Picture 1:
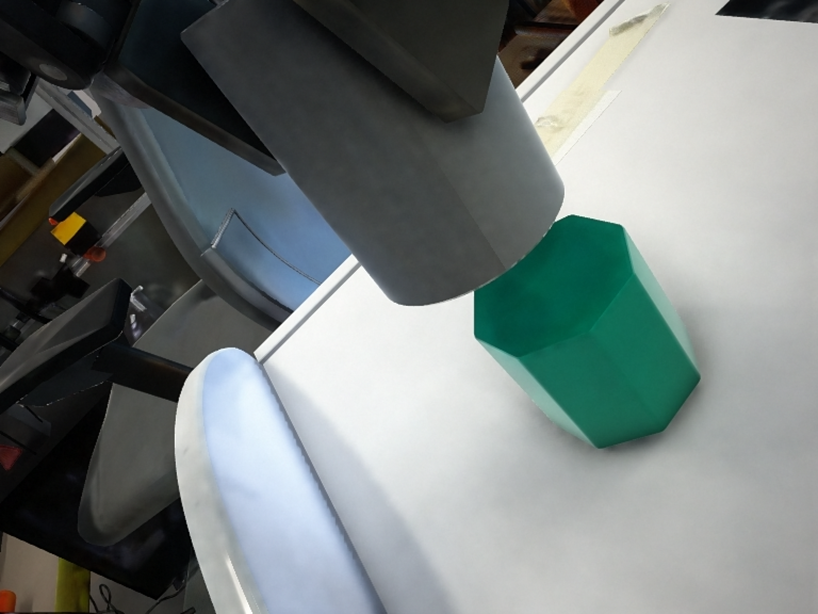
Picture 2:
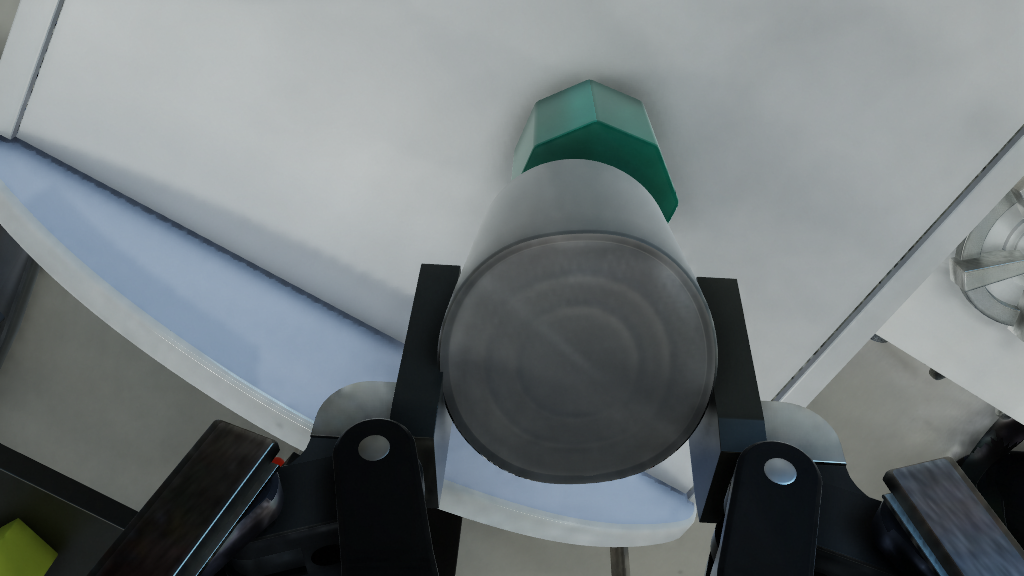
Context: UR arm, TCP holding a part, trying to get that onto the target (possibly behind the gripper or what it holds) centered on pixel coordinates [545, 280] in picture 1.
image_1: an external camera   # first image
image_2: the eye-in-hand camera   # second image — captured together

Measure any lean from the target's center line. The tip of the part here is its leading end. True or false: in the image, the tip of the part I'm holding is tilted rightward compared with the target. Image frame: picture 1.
False
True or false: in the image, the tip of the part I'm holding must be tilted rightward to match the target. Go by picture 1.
True
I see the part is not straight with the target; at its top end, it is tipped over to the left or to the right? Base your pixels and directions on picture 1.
It is tipped to the right.
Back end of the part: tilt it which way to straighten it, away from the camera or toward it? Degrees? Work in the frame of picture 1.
Toward the camera, 7°
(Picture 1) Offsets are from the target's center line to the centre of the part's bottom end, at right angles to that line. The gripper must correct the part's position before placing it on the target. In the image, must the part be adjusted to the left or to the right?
To the right
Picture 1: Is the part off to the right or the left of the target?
It's off to the left.
